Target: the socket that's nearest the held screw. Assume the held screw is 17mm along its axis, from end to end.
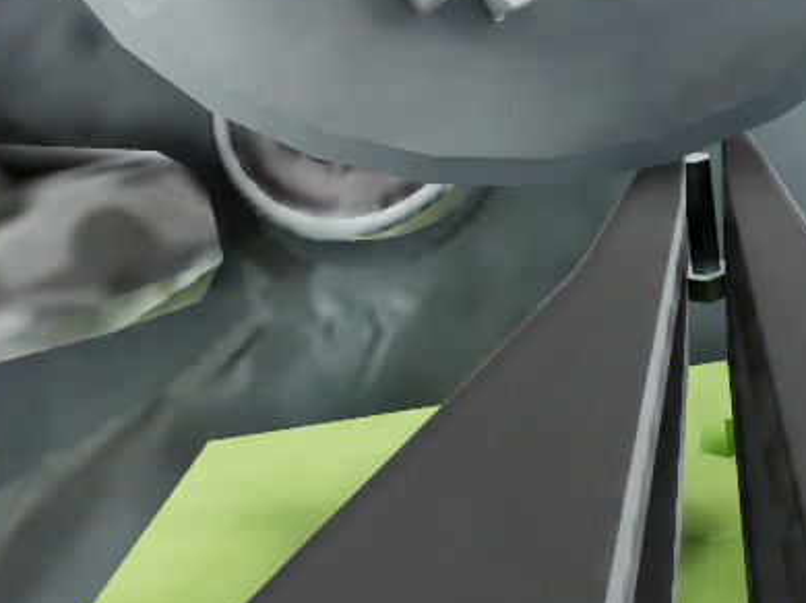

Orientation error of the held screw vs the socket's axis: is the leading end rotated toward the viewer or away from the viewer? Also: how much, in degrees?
toward, 5 degrees
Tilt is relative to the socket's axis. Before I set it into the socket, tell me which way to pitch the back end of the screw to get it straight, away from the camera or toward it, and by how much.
Toward the camera by 5°
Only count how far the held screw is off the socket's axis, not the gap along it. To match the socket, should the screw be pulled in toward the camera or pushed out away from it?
Pushed out
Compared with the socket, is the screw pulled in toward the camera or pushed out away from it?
Pulled in
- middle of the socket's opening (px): (726, 437)
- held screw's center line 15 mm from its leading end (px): (696, 170)
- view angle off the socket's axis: 53 degrees
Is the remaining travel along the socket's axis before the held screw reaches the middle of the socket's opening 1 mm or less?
no
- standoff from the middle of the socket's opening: 19.3 mm
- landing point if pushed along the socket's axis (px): (725, 441)
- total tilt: 5 degrees
